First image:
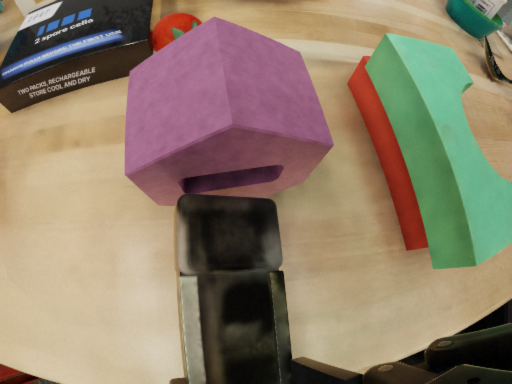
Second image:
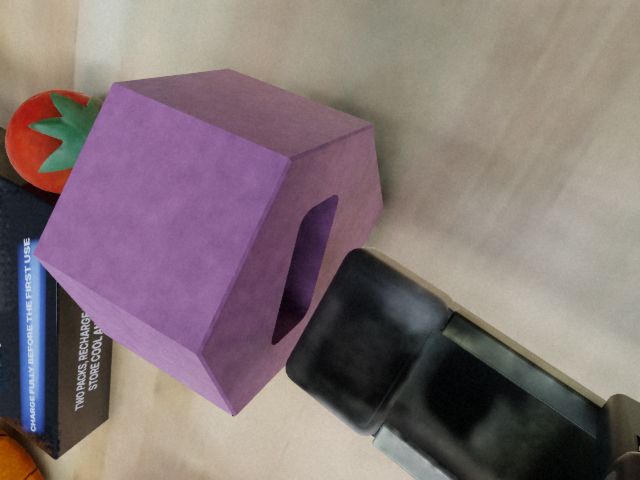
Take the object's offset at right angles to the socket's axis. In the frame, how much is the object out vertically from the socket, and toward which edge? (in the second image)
5.5 mm, toward the bottom edge
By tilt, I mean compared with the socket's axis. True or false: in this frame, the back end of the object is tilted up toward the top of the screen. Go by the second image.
False
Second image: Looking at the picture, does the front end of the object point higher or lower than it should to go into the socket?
higher
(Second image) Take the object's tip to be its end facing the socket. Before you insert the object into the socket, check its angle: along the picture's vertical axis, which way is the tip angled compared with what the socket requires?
Up
